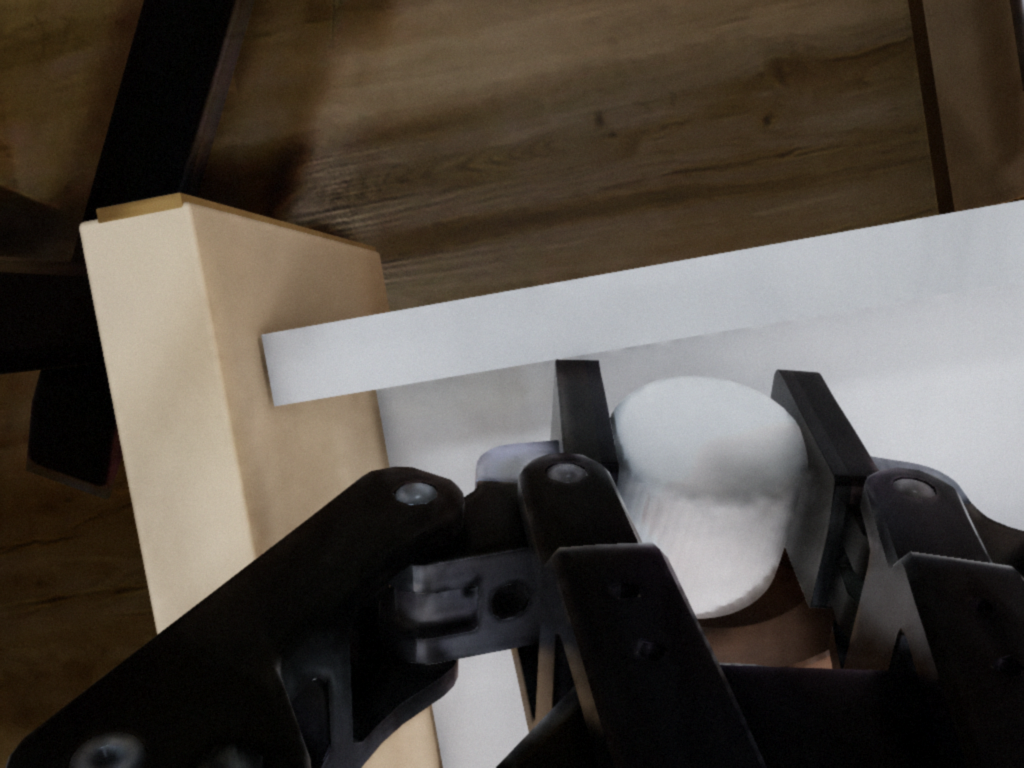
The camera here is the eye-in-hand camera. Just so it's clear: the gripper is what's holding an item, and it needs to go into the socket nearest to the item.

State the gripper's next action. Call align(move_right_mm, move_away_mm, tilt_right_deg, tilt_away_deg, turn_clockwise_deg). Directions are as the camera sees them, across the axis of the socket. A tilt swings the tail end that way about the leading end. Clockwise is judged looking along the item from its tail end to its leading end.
align(6.5, 1.0, -14, 7, 0)
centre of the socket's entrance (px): [724, 555]
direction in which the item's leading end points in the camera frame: [-0.03, 0.80, 0.60]
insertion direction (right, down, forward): [0.21, 0.85, 0.48]
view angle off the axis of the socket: 49.7°
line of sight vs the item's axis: 45.4°
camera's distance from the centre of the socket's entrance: 17.0 cm
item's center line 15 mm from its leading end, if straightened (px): [669, 467]
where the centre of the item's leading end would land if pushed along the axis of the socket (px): [685, 564]
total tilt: 15.6°
